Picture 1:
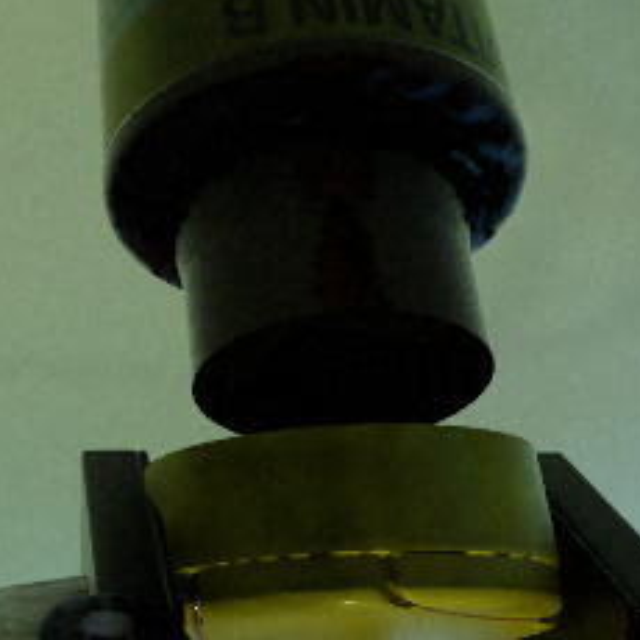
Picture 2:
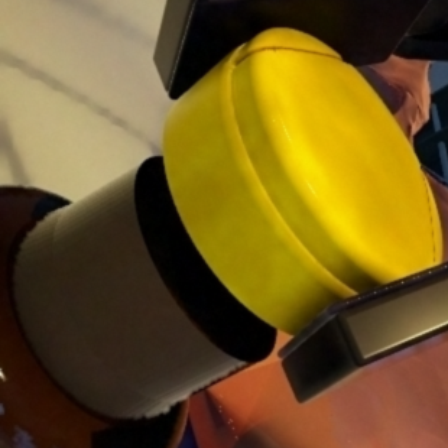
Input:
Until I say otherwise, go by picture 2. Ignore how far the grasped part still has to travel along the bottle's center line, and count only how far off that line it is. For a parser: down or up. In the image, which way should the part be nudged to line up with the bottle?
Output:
down
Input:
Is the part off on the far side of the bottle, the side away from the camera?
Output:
Yes
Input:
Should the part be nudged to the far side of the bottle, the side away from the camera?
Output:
No
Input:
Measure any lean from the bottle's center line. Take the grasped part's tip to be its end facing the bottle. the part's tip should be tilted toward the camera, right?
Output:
yes
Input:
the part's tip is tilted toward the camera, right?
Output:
no
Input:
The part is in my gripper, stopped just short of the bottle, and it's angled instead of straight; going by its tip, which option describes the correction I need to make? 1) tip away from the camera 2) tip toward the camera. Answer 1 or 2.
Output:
2
